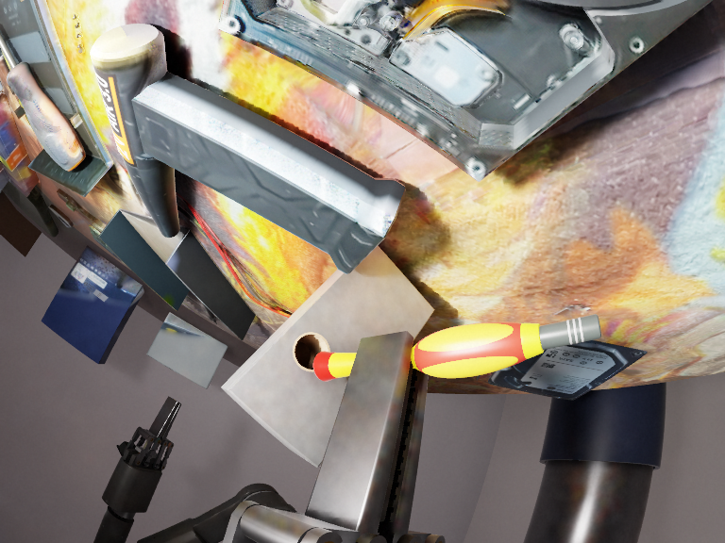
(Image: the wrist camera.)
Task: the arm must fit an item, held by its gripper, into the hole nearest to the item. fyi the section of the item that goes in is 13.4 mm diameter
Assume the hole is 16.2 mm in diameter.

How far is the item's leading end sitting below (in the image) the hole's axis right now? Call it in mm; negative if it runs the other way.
7.2
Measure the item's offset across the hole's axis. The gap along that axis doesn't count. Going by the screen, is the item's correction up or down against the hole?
The correction is up on the screen.
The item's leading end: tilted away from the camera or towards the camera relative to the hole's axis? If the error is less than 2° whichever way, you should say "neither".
Towards
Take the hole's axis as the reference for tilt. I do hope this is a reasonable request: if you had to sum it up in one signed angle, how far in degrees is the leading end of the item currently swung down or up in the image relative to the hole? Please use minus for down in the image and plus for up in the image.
+3°
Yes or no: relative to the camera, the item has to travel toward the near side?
Yes
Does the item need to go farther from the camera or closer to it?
Closer to the camera, by 1.3 mm.
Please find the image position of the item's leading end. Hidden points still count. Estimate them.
(322, 366)
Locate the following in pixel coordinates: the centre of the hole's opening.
(311, 351)
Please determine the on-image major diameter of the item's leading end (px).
29 px
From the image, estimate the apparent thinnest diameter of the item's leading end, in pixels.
21 px
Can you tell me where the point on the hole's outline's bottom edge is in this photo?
(314, 369)
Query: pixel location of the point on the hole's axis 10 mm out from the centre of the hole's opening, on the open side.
(319, 350)
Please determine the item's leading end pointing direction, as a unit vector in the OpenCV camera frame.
[-0.78, 0.23, 0.58]
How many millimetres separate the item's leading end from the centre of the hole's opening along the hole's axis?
6.4 mm
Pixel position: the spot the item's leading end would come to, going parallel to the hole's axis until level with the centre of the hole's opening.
(317, 366)
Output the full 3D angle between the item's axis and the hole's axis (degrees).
23°
